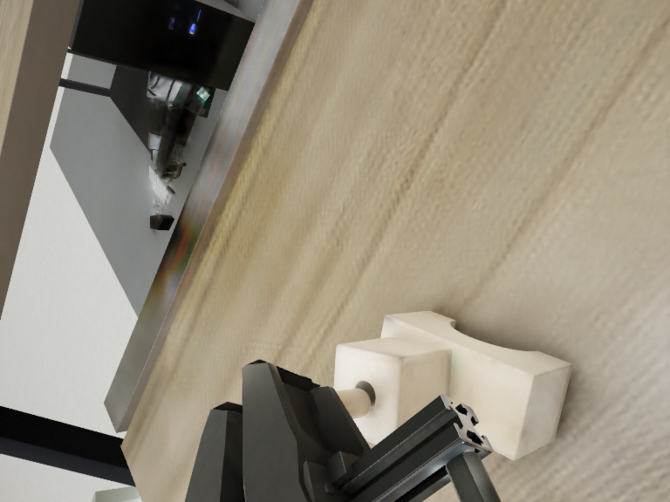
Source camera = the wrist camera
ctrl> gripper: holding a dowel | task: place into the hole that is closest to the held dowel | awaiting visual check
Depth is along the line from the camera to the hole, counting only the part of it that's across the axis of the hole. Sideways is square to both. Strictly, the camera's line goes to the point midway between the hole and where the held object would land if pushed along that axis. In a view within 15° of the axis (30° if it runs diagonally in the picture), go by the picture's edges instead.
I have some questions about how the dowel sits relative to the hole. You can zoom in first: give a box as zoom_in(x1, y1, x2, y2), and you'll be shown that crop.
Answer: zoom_in(290, 340, 390, 440)
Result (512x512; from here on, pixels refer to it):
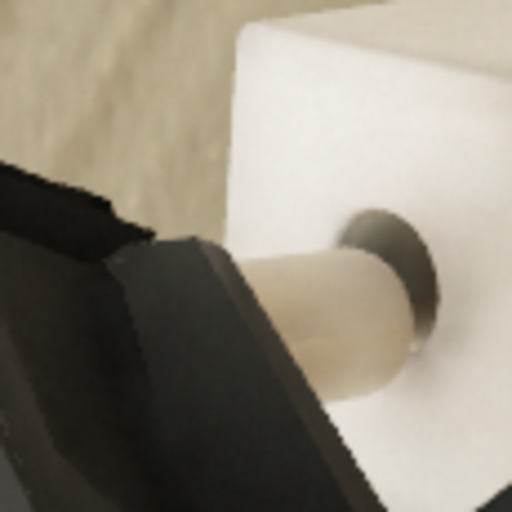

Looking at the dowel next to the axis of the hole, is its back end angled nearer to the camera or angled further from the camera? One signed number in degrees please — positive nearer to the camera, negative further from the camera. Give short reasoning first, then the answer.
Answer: If it were straight, the dowel would be seen about 45° from end-on
It's seen about 31° from end-on
Its back end leans 45 - 31 = 14° nearer to the camera, so its leading end points further from the camera
Answer: 14

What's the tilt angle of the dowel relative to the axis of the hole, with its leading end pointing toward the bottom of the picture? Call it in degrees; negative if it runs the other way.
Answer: 2

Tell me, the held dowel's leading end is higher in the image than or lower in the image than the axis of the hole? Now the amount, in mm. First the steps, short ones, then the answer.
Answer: Leading end at (353, 321), hole at (379, 284)
Gap along the axis ≈ 3.2 mm
Pushed straight in, it lands at (387, 313)
Its miss has a component of 29.4 px toward the bottom of the picture
Scale that way ≈ 15.93 px/mm
Offset = 29.4 / 15.93 = 1.8 mm
Answer: lower, 1.8 mm

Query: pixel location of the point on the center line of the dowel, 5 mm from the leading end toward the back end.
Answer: (313, 328)

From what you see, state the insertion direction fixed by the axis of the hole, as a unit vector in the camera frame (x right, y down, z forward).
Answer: [0.71, 0.02, 0.70]

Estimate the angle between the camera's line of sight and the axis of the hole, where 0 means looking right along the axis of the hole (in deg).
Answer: 44°

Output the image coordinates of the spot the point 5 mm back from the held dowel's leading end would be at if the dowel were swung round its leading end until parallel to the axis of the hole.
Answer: (299, 335)
